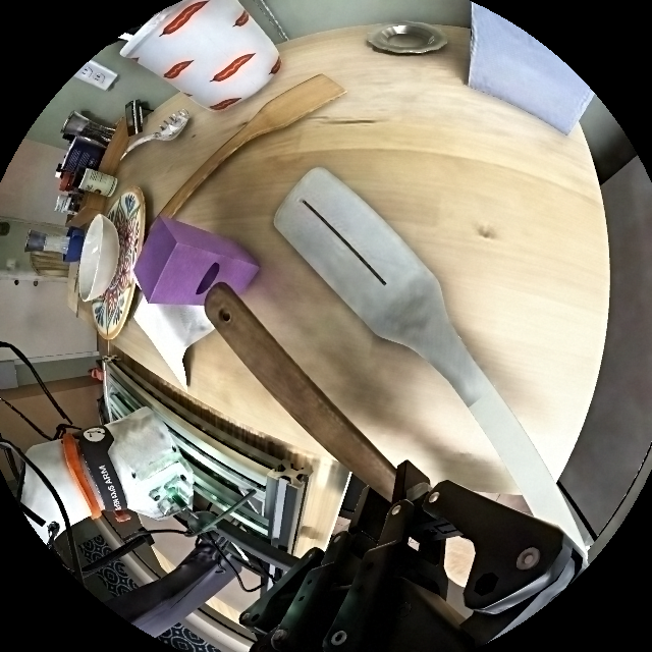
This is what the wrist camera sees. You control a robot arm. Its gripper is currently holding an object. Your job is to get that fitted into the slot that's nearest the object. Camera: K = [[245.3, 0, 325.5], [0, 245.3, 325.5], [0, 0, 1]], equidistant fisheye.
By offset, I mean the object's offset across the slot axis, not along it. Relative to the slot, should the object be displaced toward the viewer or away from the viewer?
Away from the viewer
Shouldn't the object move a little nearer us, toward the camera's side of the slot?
No
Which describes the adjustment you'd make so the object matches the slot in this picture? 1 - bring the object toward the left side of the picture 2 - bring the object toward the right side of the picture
2
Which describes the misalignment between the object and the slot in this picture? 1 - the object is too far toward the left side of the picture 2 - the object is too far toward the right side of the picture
1
